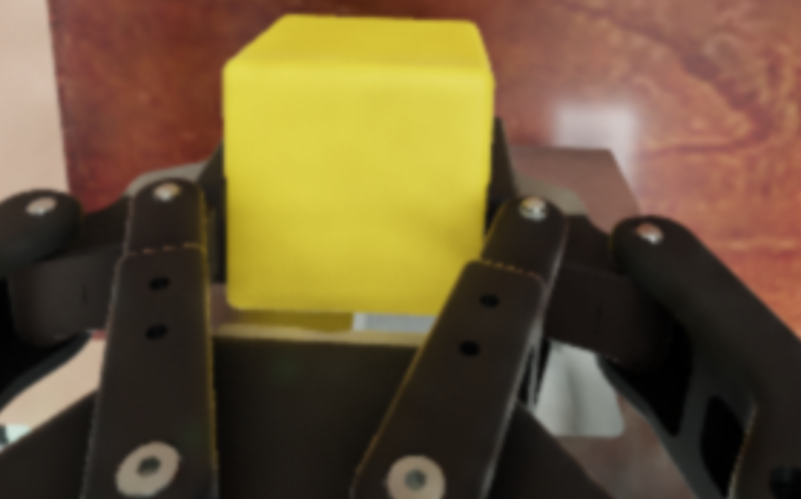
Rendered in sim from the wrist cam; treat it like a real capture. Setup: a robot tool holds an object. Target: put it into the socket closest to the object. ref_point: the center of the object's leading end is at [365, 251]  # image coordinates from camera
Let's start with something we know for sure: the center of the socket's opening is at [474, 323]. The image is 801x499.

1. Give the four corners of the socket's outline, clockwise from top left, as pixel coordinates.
[366, 242], [572, 251], [628, 438], [336, 425]
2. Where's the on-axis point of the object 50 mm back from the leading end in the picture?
[370, 39]
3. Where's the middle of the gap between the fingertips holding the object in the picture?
[372, 144]
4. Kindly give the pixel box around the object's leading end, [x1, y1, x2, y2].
[224, 199, 480, 323]
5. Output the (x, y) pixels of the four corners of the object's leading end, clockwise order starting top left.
[281, 199], [467, 206], [480, 323], [224, 313]
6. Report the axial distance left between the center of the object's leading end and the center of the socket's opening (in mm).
6 mm
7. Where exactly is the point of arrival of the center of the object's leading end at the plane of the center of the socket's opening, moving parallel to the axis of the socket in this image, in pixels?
[365, 272]
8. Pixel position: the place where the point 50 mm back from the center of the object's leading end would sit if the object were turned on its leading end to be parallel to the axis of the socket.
[368, 48]
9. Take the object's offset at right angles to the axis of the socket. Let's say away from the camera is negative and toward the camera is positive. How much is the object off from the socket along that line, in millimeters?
-14 mm
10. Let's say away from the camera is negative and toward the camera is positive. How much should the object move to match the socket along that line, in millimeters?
+14 mm
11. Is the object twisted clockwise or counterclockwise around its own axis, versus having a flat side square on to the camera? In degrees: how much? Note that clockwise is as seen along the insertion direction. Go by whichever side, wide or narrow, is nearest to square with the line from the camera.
clockwise, 5°
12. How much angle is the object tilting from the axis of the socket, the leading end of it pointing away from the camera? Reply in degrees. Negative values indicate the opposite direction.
-8
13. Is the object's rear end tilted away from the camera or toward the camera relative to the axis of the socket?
away
